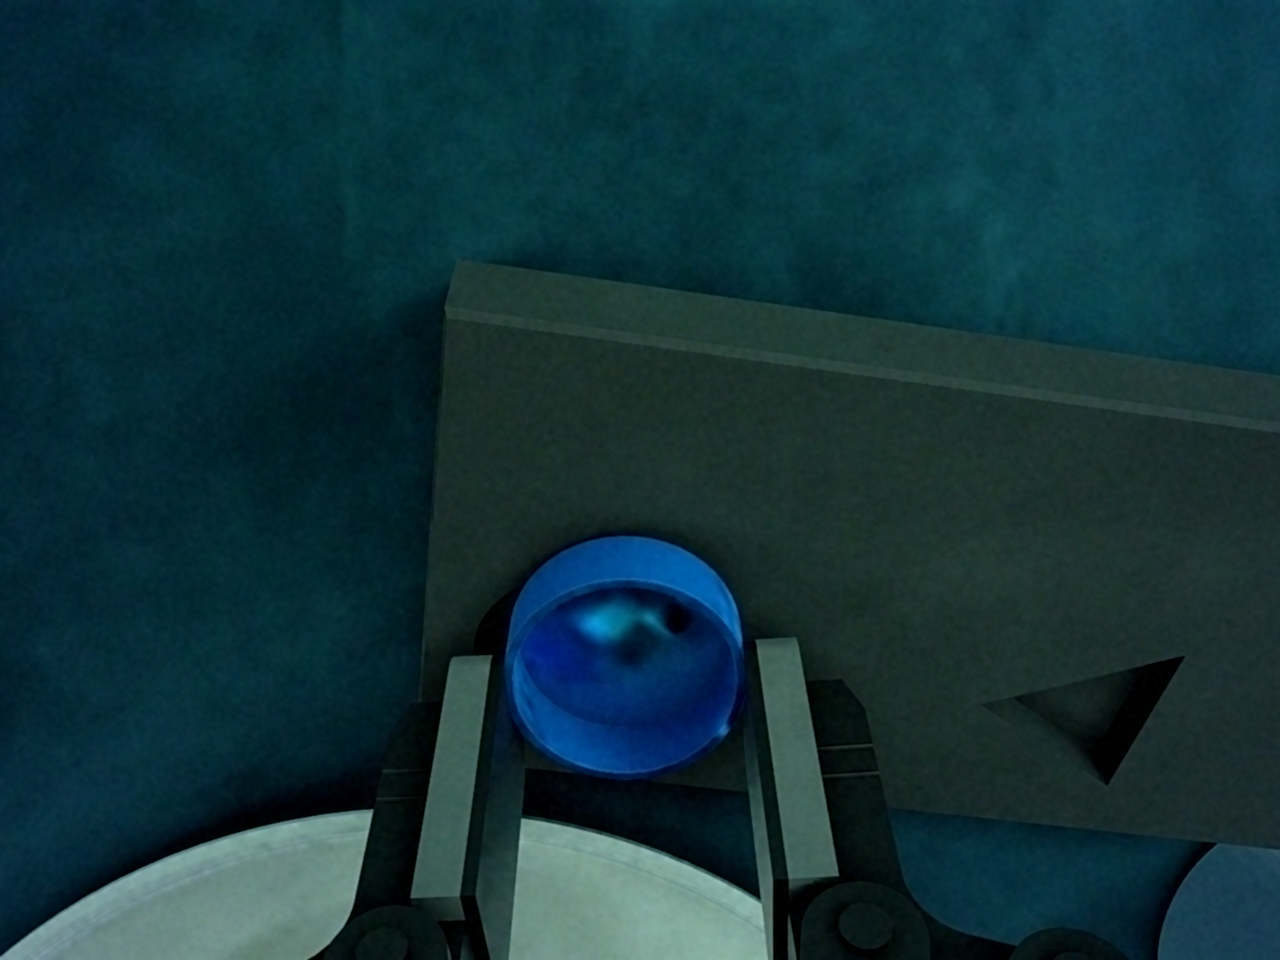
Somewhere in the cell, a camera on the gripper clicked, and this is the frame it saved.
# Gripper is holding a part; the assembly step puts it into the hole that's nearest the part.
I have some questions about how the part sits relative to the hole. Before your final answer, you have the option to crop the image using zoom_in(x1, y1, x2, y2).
zoom_in(340, 370, 910, 940)
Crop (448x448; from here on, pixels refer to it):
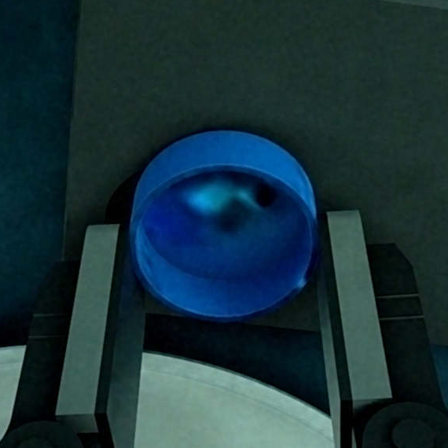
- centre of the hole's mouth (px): (197, 227)
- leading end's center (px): (224, 208)
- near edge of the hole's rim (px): (200, 158)
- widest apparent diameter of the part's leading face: 181 px
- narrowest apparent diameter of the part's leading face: 151 px
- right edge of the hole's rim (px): (290, 231)
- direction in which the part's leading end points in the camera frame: [-0.01, -0.44, 0.90]
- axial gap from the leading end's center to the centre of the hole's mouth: 5.2 mm
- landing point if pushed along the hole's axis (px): (224, 187)

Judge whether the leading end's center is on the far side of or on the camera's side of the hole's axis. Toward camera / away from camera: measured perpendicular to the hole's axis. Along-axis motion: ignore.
camera's side

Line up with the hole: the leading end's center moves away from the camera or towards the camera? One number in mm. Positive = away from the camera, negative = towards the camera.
10.1

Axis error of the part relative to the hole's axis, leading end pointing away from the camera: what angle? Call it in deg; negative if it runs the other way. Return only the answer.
12
